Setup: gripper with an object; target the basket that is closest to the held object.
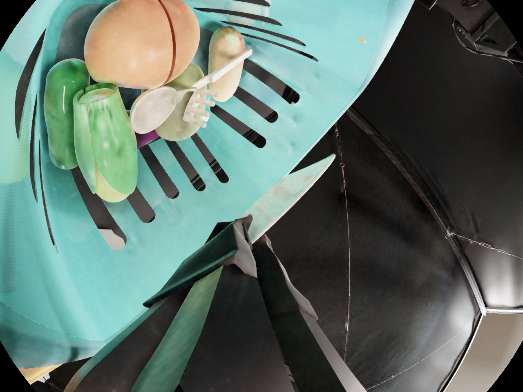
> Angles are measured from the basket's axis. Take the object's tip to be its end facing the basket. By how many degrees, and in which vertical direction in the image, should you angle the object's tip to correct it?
3° down

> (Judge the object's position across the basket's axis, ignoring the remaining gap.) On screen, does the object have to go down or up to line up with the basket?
Up

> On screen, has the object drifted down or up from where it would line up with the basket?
Down
